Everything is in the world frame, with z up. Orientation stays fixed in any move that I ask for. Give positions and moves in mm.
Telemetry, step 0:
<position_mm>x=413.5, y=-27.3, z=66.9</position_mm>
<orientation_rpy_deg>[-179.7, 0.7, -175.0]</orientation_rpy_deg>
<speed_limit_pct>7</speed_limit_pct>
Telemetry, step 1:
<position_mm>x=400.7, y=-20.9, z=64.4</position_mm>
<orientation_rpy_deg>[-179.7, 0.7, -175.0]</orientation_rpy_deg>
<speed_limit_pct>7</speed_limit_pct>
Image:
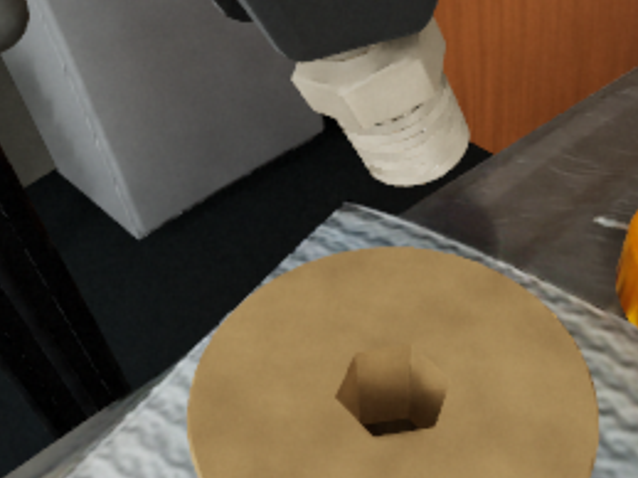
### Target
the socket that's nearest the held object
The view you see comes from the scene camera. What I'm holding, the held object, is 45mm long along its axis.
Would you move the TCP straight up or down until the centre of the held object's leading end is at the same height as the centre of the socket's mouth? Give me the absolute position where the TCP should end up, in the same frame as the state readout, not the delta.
x=400.7, y=-20.9, z=30.5
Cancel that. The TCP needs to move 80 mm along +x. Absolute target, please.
x=480.7, y=-20.9, z=64.4
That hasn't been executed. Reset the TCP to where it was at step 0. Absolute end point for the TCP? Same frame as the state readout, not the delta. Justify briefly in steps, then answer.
Now at x=400.7, y=-20.9, z=64.4
Move by x=12.8, y=-6.4, z=2.5
x: 400.7 + 12.8 = 413.5
y: -20.9 - 6.4 = -27.3
z: 64.4 + 2.5 = 66.9
Answer: x=413.5, y=-27.3, z=66.9
